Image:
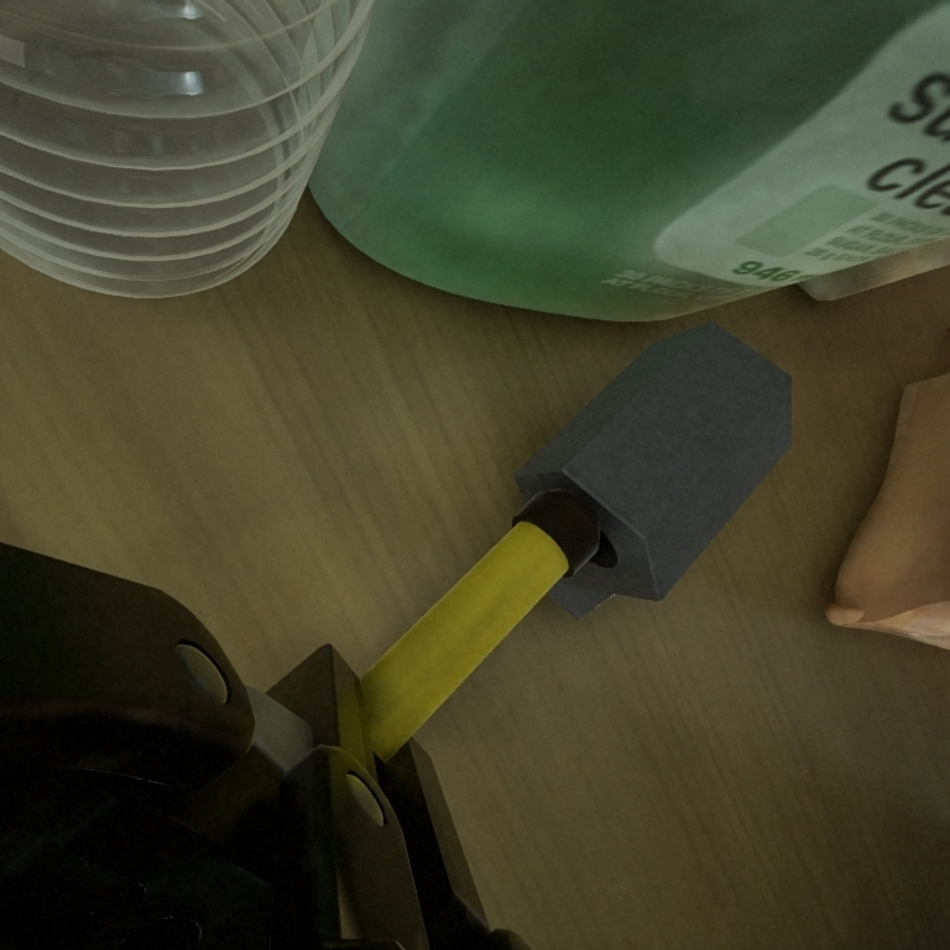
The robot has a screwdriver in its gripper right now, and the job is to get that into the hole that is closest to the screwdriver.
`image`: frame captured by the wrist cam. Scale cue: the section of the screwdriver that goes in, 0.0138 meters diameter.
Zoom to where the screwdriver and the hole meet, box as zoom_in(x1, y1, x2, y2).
zoom_in(270, 330, 670, 730)
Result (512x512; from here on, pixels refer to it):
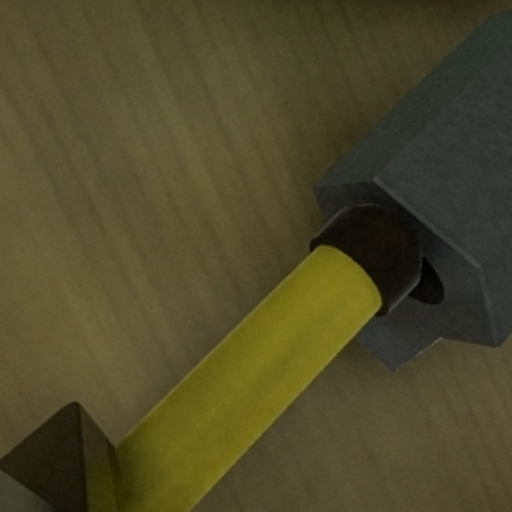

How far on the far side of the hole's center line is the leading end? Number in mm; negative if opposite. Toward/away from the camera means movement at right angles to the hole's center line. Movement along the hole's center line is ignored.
-9
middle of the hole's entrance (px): x=400, y=264
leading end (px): x=392, y=232
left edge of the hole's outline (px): x=360, y=227
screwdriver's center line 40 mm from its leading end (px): x=175, y=454
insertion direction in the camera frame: [0.69, -0.64, 0.35]
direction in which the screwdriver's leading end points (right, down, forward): [0.69, -0.62, 0.37]
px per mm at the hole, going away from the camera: 2.8
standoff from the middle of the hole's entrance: 1 mm
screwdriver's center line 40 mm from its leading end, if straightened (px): x=176, y=456
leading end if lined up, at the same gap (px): x=394, y=270
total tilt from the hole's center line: 1°
